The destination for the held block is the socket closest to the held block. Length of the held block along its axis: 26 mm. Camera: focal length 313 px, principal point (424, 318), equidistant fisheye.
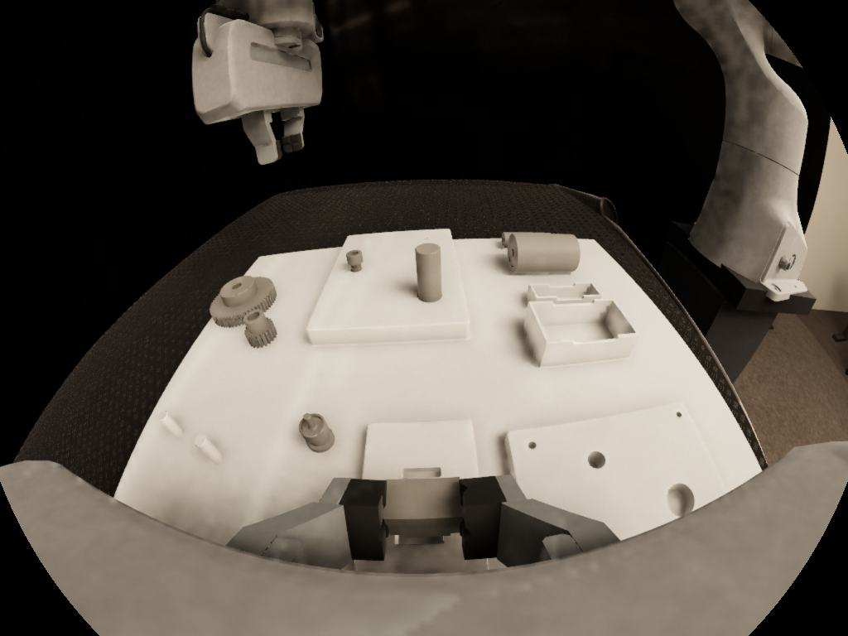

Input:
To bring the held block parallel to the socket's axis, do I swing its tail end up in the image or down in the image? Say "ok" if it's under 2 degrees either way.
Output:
Down

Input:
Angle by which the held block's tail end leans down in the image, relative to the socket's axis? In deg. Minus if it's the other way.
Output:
-4

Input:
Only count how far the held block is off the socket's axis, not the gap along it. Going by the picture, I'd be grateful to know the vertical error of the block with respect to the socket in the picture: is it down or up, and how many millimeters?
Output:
Down, 1 mm

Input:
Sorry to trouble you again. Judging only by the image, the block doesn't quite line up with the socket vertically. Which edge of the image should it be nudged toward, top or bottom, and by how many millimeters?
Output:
Top, 1 mm
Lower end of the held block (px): (424, 526)
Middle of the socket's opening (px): (419, 532)
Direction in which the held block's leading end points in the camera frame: [0.02, 0.83, 0.56]

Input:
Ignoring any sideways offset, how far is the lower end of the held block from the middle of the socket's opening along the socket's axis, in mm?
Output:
Can't tell exactly when looking along the axis: about 8 to 22 mm. A look from the side would help.
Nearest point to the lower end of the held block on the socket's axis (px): (415, 522)
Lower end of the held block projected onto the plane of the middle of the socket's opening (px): (427, 535)
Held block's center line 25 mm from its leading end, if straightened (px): (420, 505)
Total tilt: 5 degrees
